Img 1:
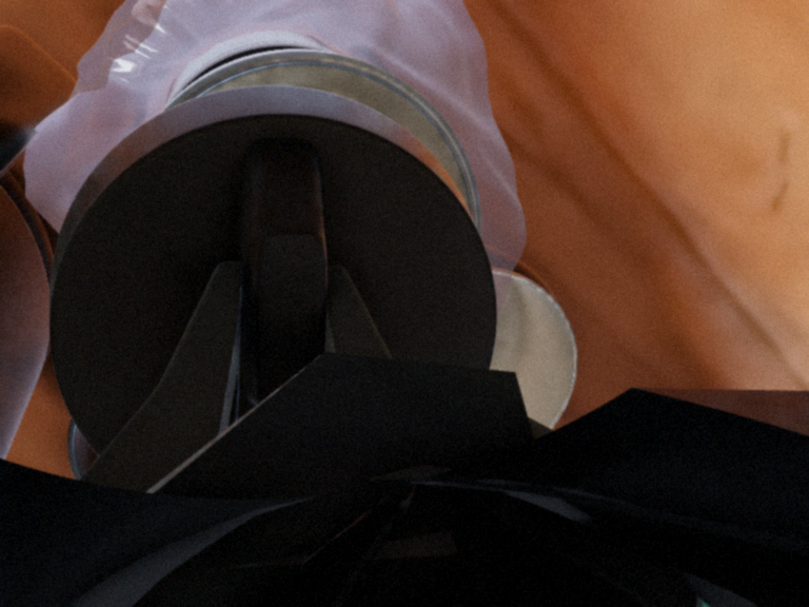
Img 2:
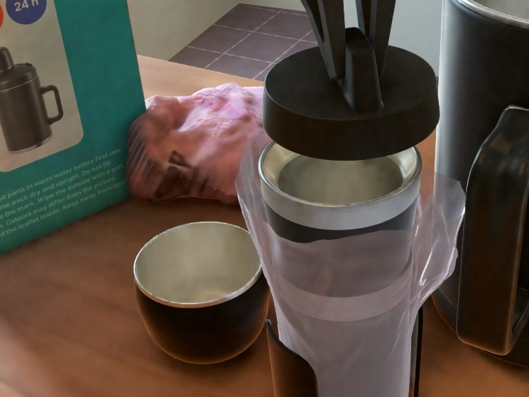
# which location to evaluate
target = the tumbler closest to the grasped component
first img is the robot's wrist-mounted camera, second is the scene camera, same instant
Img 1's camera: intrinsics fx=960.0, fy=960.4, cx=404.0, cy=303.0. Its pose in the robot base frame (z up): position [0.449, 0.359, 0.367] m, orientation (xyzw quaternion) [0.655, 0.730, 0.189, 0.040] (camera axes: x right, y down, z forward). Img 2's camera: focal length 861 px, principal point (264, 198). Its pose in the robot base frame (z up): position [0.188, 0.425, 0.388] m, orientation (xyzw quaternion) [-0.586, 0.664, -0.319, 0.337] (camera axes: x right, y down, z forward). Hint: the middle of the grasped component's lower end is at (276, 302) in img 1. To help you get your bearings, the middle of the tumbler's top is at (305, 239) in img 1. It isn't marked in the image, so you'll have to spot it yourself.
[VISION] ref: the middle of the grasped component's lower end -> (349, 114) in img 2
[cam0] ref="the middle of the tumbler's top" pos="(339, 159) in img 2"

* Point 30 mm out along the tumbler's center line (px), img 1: (323, 289)
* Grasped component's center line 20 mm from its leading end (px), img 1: (285, 345)
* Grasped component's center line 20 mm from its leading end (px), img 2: (348, 71)
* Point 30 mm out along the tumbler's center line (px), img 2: (337, 97)
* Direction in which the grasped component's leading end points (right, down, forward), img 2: [0.08, 0.82, 0.56]
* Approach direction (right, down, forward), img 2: [0.07, 0.82, 0.57]
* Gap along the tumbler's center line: 17.3 mm
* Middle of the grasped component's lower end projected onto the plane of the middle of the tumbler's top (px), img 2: (350, 149)
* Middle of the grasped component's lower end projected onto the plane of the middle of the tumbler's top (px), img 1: (270, 272)
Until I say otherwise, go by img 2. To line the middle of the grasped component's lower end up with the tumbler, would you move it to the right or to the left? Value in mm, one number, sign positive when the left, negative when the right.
+5.0
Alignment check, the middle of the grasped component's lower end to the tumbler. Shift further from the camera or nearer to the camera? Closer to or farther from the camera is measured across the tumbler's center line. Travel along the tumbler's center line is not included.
Nearer
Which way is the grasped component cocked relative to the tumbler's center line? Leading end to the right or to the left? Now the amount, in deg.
0 degrees
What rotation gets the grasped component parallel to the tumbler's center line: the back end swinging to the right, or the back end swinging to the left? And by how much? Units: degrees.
0 degrees
